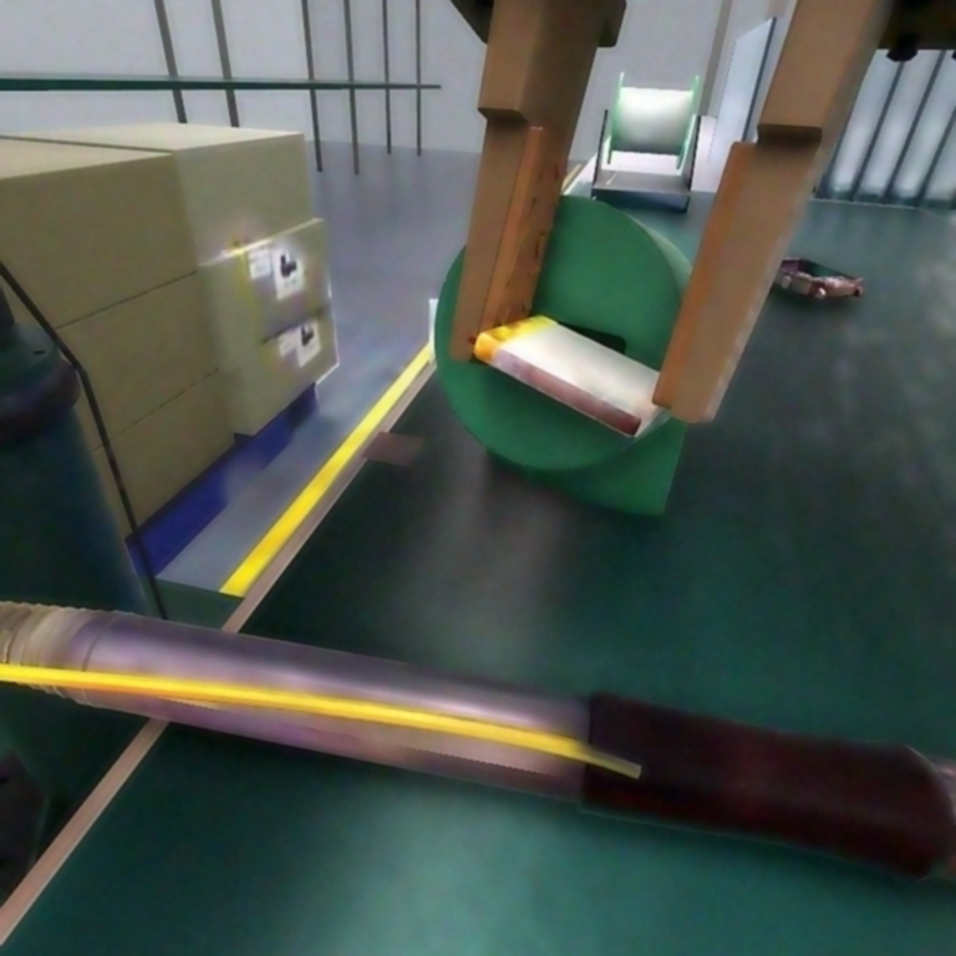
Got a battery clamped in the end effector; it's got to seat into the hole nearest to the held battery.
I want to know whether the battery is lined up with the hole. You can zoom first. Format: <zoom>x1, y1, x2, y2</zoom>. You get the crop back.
<zoom>330, 50, 900, 620</zoom>
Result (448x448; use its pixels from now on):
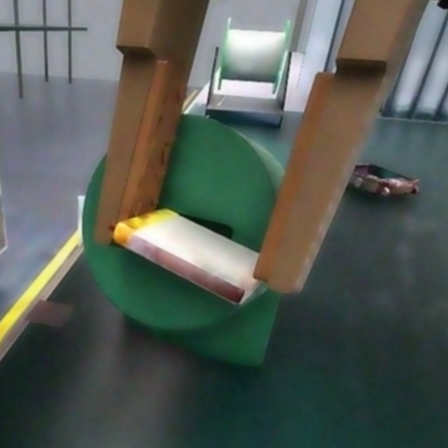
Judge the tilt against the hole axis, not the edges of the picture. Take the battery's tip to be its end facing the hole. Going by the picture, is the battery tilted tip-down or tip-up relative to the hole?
tip-up
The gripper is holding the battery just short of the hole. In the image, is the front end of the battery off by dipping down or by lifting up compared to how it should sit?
up
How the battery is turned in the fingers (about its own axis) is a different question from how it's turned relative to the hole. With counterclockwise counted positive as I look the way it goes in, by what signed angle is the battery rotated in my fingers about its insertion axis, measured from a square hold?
-12°
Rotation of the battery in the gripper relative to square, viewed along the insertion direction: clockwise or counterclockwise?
Clockwise
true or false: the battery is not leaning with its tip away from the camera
true
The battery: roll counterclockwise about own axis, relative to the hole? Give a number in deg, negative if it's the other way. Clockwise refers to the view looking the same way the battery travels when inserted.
-12
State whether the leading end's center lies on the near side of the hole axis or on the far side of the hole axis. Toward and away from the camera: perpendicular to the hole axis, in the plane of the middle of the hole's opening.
Near side
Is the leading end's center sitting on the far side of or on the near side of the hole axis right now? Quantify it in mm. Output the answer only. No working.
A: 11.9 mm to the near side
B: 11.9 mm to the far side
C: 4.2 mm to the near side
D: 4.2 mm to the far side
A
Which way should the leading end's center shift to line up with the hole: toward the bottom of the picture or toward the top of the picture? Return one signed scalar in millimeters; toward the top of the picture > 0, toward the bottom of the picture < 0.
3.4
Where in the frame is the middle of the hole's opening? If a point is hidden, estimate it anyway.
(168, 228)
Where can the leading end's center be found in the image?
(215, 240)
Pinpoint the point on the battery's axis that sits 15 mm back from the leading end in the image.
(187, 259)
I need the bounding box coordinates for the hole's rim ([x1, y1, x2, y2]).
[112, 199, 231, 258]
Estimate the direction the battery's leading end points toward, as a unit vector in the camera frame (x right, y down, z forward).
[0.52, -0.40, 0.76]
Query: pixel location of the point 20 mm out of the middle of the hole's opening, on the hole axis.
(127, 229)
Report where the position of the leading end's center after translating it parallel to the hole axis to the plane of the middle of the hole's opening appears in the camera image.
(219, 240)
